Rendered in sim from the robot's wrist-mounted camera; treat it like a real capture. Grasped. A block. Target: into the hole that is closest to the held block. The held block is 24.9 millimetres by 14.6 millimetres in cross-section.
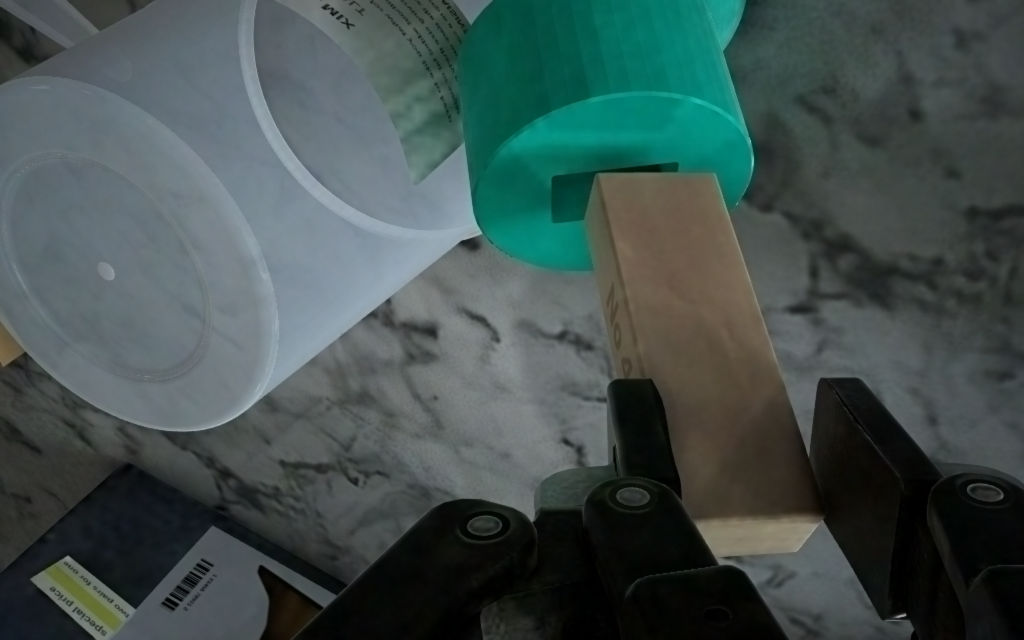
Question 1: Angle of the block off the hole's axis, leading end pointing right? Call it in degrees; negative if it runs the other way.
-1.3
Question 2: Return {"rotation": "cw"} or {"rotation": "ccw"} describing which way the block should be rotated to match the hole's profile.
{"rotation": "ccw"}
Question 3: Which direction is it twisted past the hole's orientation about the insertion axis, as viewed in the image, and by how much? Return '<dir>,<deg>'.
clockwise,8.8
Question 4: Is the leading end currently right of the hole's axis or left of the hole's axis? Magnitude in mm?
7.0 mm right
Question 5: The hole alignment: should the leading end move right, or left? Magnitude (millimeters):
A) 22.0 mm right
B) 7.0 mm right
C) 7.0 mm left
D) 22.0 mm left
C
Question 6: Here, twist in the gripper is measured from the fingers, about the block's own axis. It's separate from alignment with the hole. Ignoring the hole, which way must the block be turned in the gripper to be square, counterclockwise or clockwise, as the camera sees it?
It must be turned counterclockwise in the gripper.
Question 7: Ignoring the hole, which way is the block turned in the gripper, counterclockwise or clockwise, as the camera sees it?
It's turned clockwise in the gripper.
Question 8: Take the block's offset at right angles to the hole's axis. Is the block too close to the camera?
Yes.
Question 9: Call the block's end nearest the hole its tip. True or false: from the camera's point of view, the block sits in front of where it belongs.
True
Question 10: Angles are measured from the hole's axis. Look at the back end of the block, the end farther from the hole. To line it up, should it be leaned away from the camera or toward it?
Away
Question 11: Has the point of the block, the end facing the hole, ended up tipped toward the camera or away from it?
Away from it
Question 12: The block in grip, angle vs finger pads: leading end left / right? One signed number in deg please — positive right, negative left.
-6.4
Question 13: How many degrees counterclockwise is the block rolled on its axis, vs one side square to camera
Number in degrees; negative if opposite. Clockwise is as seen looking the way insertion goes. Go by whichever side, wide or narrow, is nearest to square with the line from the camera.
-22.7
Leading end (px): (647, 196)
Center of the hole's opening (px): (613, 193)
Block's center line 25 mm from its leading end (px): (673, 292)
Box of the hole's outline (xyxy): [551, 161, 679, 223]
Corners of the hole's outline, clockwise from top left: (551, 176), (679, 161), (670, 210), (551, 223)
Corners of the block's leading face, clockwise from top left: (594, 170), (715, 170), (697, 219), (582, 221)
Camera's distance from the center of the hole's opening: 22.7 cm
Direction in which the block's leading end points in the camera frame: [-0.12, -0.80, 0.59]
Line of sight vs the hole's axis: 53.5°
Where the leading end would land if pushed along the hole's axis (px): (637, 150)
